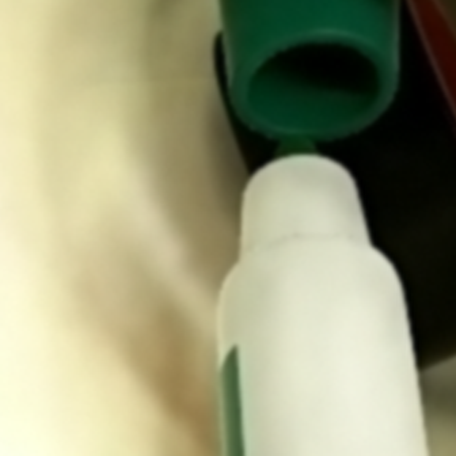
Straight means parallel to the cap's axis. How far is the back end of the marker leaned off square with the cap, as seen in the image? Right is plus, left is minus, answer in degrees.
3.4°

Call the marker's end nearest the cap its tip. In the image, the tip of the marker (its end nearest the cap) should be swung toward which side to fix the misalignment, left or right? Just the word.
right

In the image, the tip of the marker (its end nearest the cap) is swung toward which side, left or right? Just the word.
left

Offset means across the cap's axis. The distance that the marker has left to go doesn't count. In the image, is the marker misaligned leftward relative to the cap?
Yes

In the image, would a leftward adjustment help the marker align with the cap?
No

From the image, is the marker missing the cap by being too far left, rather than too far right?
Yes

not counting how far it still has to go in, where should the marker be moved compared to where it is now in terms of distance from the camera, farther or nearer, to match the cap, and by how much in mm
nearer, 3.9 mm

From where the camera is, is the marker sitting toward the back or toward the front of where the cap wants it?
back

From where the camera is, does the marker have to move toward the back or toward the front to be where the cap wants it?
front

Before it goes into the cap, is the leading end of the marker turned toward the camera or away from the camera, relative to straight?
away

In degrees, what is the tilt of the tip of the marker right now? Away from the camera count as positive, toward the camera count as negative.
+5.1°

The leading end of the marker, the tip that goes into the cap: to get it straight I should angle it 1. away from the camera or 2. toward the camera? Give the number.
2
